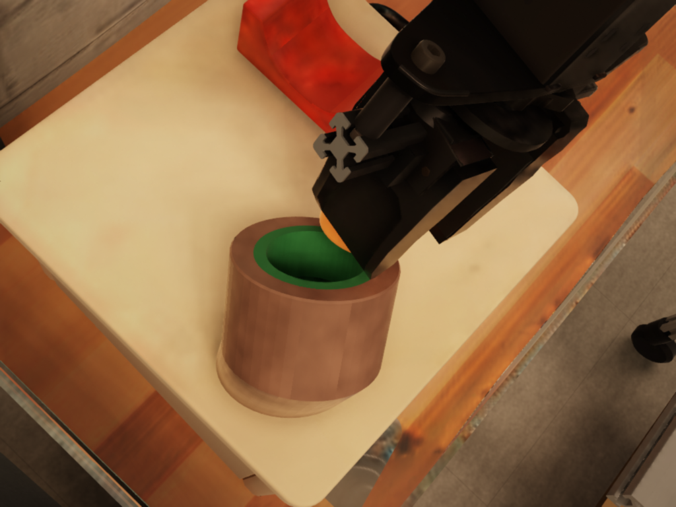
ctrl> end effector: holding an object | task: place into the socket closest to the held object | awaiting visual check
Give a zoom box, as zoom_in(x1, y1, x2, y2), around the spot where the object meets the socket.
zoom_in(210, 90, 520, 400)
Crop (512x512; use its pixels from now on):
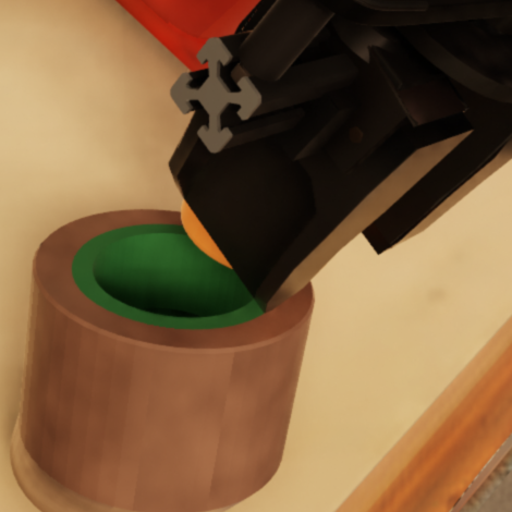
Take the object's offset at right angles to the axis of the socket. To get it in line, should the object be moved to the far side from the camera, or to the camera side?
To the camera side, 9 mm.
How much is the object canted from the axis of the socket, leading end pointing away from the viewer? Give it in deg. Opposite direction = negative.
6.6
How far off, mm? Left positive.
-12 mm
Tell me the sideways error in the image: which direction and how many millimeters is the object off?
Right, 12 mm
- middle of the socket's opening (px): [175, 272]
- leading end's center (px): [253, 232]
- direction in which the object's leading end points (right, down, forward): [-0.29, 0.77, 0.57]
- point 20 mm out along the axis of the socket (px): [191, 161]
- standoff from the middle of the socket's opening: 5 mm
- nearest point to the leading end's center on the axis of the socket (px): [179, 244]
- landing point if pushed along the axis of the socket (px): [249, 259]
